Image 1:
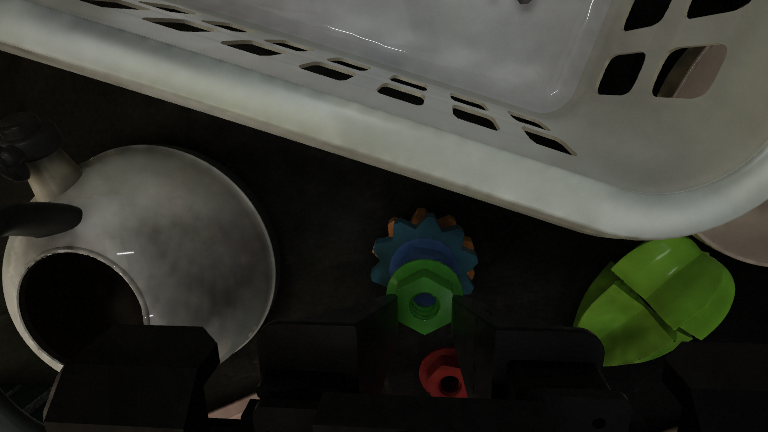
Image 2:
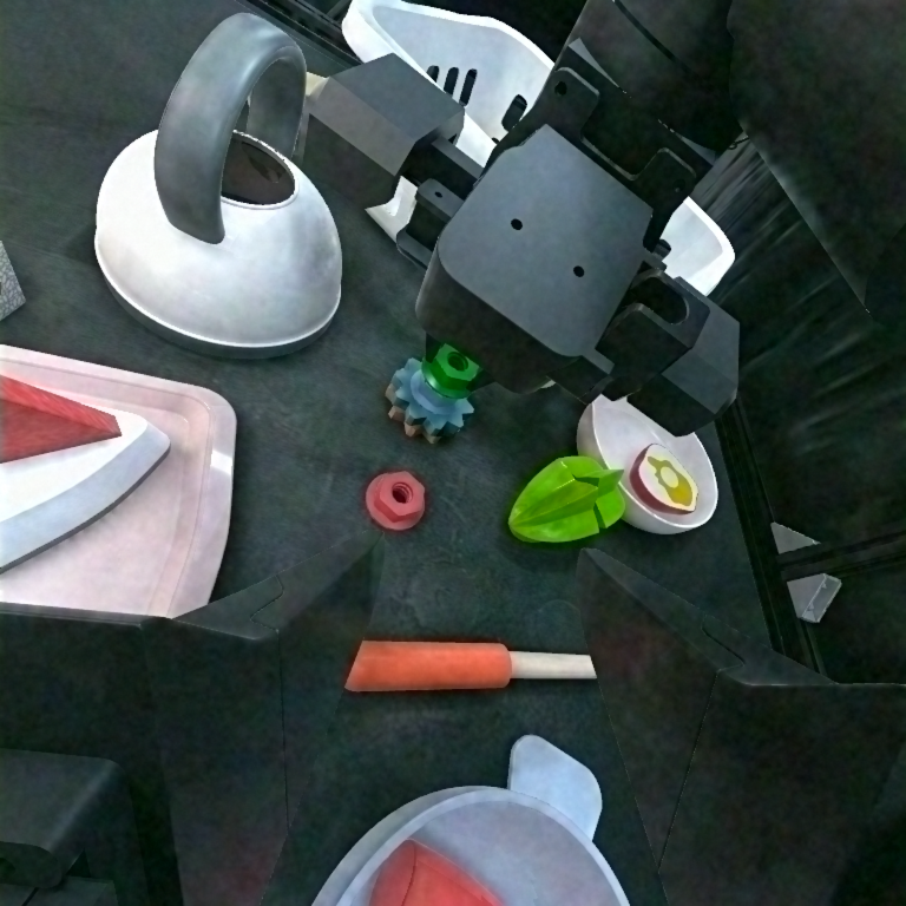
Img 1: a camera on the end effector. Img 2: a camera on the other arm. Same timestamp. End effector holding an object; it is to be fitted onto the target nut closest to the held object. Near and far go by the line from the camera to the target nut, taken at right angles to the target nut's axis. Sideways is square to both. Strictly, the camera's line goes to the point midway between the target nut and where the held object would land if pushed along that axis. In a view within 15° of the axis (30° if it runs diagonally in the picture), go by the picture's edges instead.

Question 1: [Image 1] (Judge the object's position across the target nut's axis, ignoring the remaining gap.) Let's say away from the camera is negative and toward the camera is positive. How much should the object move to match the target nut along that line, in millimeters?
+3 mm
